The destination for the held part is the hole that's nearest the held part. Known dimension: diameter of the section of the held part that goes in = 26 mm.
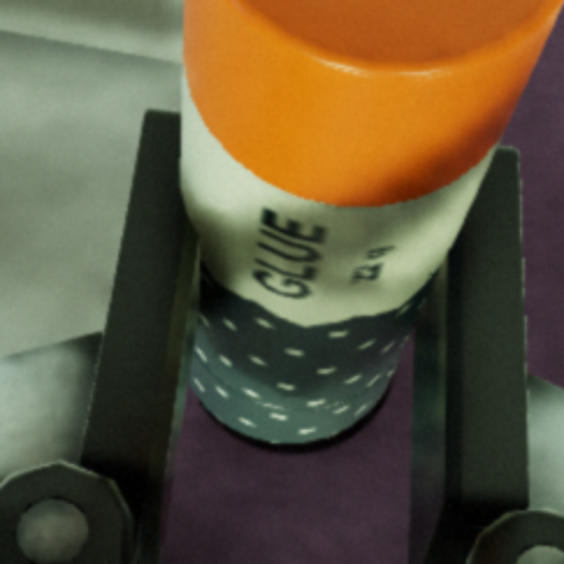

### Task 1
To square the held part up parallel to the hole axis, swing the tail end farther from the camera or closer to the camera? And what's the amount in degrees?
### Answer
Closer, 1°
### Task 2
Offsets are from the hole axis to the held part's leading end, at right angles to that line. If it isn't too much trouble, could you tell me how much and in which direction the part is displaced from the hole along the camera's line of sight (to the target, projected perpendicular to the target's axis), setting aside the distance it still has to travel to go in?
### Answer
4 mm toward the camera
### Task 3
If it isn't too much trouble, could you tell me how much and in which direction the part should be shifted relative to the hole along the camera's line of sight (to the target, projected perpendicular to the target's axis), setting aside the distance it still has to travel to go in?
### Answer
4 mm away from the camera
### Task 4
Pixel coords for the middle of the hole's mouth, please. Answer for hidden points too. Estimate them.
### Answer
[292, 346]
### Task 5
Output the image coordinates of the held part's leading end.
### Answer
[289, 334]
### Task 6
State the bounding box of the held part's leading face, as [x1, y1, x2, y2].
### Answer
[177, 230, 399, 445]
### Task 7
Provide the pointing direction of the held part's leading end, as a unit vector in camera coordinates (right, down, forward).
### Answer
[-0.11, 0.45, 0.89]
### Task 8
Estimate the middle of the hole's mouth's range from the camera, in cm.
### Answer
20.7 cm
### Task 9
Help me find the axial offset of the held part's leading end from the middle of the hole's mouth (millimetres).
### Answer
17 mm
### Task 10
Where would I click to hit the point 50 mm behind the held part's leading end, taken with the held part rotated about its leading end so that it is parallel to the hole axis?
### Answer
[314, 169]
